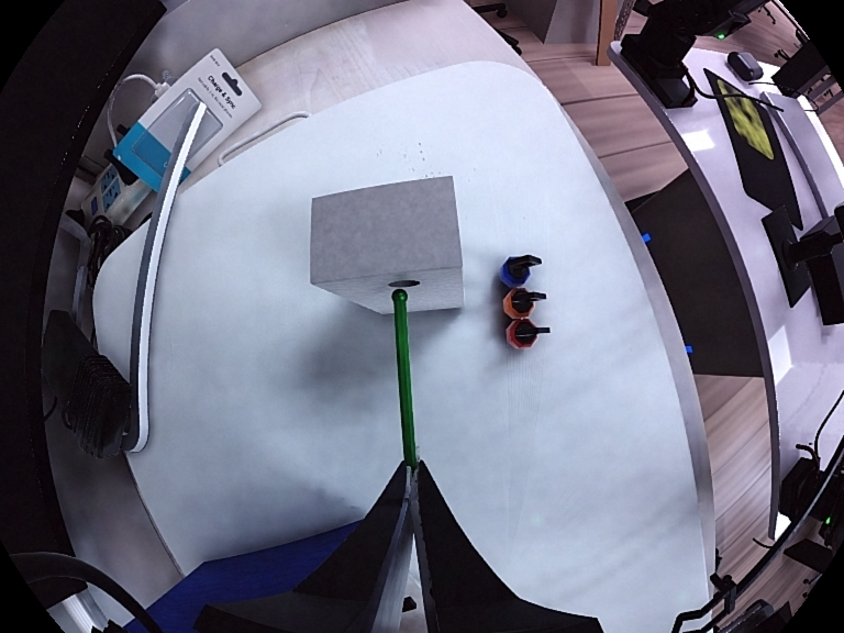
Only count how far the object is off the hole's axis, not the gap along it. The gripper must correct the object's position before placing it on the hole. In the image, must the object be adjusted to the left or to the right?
To the right
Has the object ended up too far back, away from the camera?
No
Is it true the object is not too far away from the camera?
Yes
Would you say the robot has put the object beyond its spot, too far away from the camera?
No
